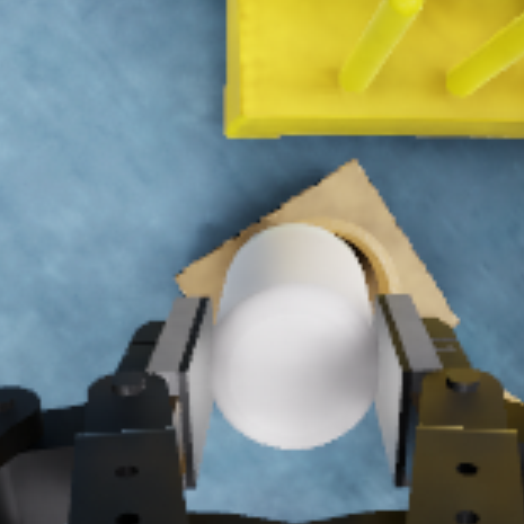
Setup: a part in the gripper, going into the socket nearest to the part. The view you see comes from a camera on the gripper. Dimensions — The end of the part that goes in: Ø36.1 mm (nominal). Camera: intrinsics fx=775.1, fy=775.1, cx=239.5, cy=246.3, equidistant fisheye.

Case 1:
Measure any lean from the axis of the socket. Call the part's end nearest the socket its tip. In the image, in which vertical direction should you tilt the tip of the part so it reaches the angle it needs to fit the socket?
Down
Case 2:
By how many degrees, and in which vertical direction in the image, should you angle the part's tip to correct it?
13° down
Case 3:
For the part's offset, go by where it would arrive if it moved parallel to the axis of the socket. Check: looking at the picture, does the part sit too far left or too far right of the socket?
Too far left
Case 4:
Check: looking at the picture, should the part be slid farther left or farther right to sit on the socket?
Farther right
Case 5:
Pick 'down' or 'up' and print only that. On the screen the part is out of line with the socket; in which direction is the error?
up
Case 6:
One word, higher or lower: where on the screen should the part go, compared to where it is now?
lower
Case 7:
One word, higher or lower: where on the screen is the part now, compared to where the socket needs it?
higher
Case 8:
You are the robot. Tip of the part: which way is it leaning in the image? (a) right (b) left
a
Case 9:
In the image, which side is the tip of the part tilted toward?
Right
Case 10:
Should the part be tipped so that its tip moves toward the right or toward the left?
Its tip should move toward the left.
